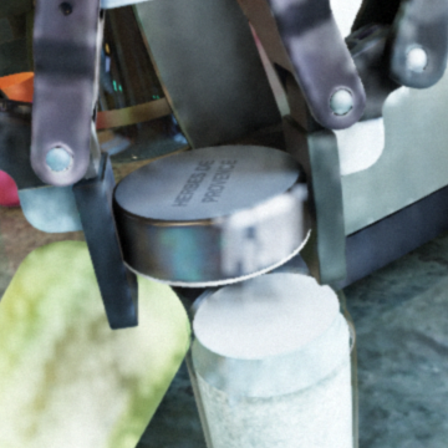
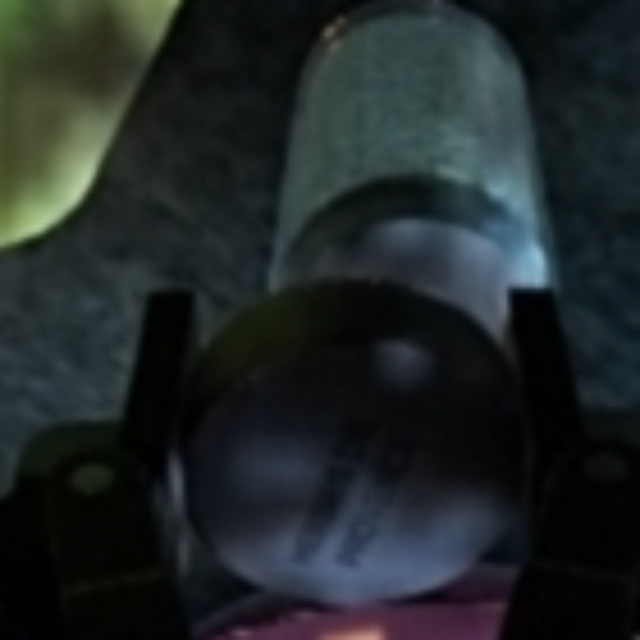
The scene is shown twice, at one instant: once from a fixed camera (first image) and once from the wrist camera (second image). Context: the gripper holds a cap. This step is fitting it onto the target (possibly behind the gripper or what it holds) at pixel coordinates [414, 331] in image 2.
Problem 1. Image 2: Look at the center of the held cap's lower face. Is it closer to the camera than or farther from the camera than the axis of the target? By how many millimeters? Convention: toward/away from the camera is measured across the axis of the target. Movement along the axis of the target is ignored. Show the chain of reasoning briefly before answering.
Image 2: leading end at (350, 415), target at (414, 331)
Image 1: leading end at (214, 235), target at (264, 308)
Let g be the gap along the axis, d the offset away from image 2's camera, and s the offset to the right in image 2
s ≈ -8.6 mm
In image 2 it looks 11.2 mm out along the axis: 0.57 g + 0.82 d + 0.03 s = 11.2
In image 1 it looks 18.8 mm out along the axis: 0.82 g - 0.58 d + 0.05 s = 18.8
Solving: g = 22.3 mm, d = -1.6 mm
Answer: Closer, 1.6 mm
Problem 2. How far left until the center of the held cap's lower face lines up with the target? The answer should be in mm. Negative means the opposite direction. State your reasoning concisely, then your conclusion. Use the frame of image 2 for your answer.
Leading end at (350, 415), target at (414, 331)
Gap along the axis ≈ 22.4 mm
Pushed straight on, it lands at (355, 320)
Its miss has a component of 58.6 px left
Scale that way ≈ 6.85 px/mm
Offset = 58.6 / 6.85 = 8.6 mm
Answer: -8.6
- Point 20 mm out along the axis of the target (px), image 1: (253, 239)
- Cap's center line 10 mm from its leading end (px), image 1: (209, 196)
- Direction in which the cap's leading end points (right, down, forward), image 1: [0.18, 0.94, 0.29]
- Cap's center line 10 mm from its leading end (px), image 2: (352, 463)
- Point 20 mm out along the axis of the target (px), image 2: (414, 415)
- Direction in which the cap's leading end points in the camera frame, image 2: [-0.04, -0.55, 0.83]
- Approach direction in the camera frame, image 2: [0.02, -0.55, 0.84]
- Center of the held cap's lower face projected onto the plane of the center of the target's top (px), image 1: (230, 312)
